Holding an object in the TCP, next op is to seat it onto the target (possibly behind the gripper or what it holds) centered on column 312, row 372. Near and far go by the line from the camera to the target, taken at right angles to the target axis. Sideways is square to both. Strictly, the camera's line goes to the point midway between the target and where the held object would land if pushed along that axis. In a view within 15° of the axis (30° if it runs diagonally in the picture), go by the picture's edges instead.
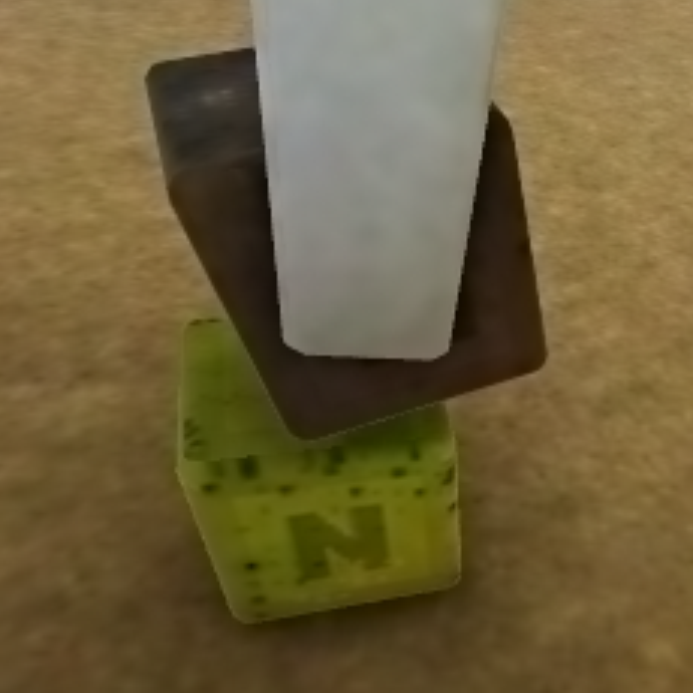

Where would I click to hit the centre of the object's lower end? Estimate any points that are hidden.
[399, 341]
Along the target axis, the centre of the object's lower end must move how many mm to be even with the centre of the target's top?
5.4 mm
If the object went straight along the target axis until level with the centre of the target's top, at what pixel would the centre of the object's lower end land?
[402, 370]
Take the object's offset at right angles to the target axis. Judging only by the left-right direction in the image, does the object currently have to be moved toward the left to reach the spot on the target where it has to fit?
Yes
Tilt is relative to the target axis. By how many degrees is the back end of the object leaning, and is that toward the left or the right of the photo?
10°, toward the left.
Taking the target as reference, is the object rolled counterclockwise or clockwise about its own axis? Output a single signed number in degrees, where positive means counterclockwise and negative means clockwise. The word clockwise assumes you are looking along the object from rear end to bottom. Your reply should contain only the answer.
+6
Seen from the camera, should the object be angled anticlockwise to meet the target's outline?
No
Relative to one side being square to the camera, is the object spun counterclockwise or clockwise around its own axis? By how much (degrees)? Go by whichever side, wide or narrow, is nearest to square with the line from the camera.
Counterclockwise, 4°
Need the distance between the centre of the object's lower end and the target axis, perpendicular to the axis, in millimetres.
12.9 mm
